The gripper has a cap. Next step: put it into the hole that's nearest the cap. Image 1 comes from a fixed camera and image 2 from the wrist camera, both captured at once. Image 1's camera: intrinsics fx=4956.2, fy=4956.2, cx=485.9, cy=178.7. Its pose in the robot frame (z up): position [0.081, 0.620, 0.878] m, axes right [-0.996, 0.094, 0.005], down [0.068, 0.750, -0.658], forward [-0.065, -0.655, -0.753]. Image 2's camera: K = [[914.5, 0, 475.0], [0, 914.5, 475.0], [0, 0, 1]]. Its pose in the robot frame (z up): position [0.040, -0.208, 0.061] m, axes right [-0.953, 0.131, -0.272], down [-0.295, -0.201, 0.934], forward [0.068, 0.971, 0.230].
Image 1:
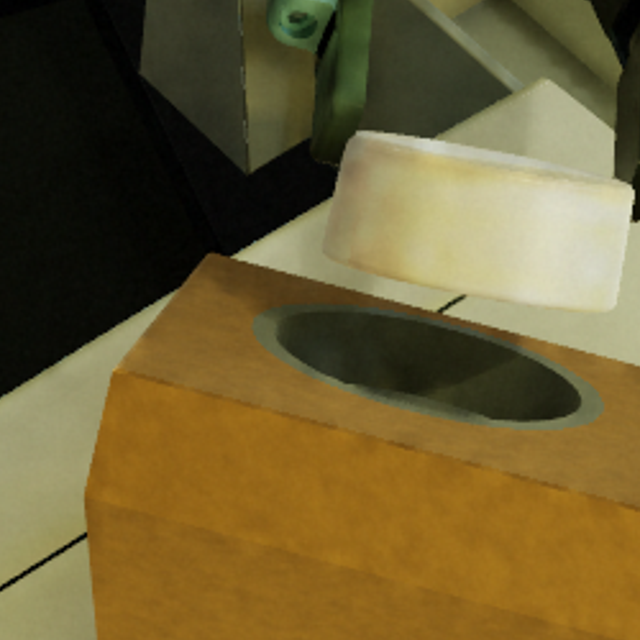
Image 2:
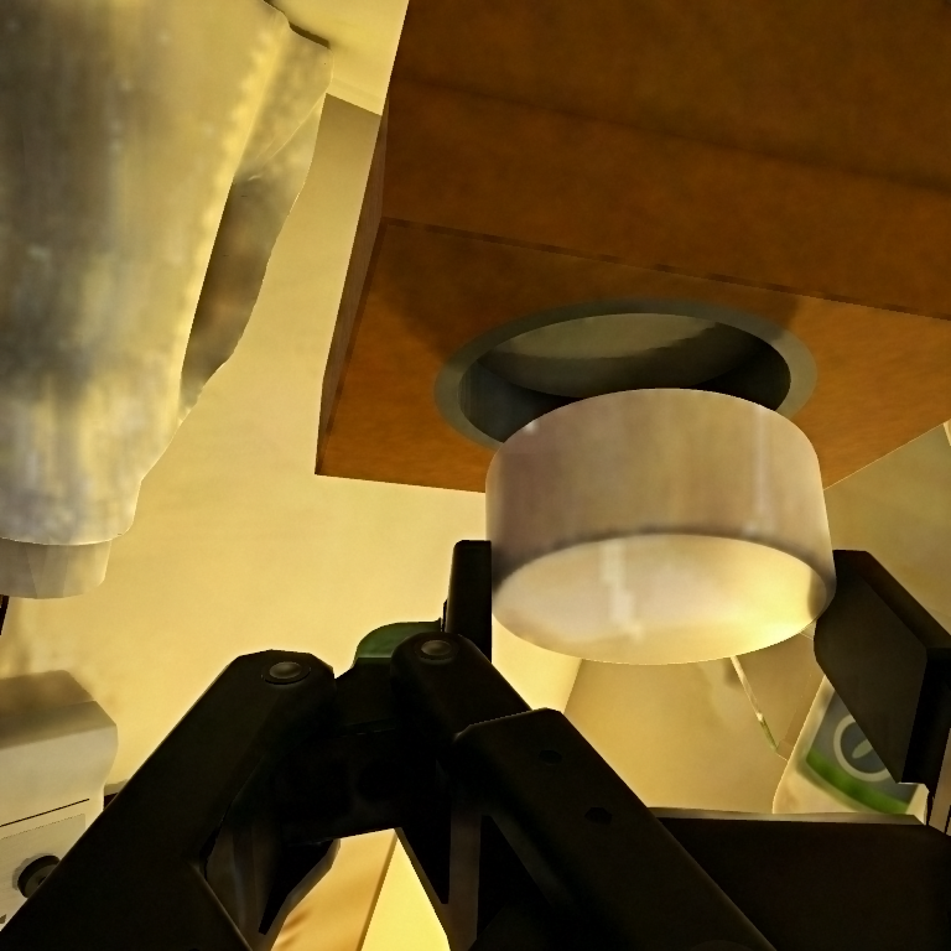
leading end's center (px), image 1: [466, 284]
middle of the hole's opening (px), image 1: [428, 365]
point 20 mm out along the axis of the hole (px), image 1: [450, 273]
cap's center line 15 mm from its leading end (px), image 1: [480, 213]
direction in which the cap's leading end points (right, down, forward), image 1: [-0.19, 0.98, 0.06]
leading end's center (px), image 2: [646, 480]
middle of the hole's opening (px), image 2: [619, 399]
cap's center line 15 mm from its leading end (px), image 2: [651, 550]
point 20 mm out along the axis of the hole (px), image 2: [623, 492]
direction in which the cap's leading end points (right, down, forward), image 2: [0.03, -0.86, 0.51]
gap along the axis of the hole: 18.0 mm
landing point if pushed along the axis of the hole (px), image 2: [642, 395]
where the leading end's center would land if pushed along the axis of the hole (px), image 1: [446, 366]
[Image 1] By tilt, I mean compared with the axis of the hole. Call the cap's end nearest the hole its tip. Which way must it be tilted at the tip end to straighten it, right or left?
left
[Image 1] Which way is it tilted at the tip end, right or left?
right
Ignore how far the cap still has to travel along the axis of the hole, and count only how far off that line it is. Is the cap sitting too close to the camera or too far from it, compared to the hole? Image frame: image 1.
Too far
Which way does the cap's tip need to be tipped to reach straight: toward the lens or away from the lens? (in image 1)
Away from the lens, by 9°.
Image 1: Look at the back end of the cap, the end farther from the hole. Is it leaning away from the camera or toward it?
Away
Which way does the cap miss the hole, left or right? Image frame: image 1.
right
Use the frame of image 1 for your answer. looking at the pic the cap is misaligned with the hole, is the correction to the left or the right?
to the left
